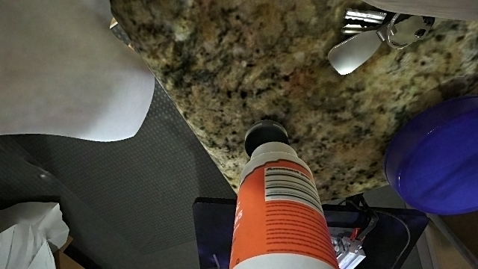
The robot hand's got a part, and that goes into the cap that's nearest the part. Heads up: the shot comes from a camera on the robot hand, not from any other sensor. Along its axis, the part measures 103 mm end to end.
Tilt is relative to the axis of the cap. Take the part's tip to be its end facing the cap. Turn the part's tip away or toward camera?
away
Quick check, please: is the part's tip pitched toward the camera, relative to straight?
Yes
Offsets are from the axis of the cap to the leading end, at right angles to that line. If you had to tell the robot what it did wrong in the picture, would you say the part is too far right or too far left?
I'd say it's too far right.
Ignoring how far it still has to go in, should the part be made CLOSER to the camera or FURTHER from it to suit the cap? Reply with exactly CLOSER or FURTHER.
FURTHER
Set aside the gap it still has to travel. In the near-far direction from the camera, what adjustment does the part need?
Move it farther from the camera.
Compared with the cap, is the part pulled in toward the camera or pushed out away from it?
Pulled in
